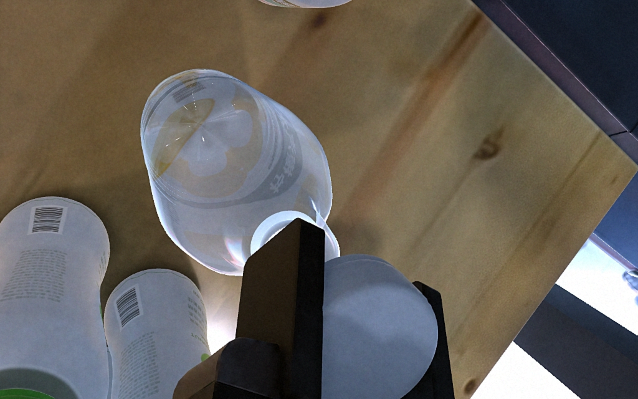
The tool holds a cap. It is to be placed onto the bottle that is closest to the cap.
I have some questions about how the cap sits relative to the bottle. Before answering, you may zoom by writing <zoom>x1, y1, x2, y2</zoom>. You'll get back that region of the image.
<zoom>240, 89, 550, 399</zoom>
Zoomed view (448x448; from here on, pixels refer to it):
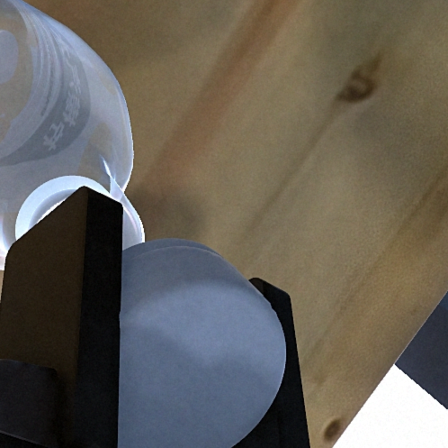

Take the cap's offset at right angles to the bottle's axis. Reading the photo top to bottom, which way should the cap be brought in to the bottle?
Toward the bottom

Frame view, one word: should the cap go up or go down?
down

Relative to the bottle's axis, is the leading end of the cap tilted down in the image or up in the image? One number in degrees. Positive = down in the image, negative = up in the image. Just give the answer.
+1

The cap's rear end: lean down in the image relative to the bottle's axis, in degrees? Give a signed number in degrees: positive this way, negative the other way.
-1

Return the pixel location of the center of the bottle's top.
[84, 249]

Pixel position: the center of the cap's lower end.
[155, 328]

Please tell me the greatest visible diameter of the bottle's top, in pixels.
130 px

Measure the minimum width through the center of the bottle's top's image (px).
111 px

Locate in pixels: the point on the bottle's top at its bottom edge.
[85, 307]

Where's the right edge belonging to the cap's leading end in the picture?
[243, 312]

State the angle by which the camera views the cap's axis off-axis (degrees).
36 degrees

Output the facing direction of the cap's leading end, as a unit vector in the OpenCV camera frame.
[-0.33, -0.29, 0.90]

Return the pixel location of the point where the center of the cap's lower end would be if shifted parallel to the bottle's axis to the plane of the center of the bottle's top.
[86, 237]

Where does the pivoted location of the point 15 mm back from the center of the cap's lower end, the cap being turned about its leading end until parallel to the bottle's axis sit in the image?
[195, 382]
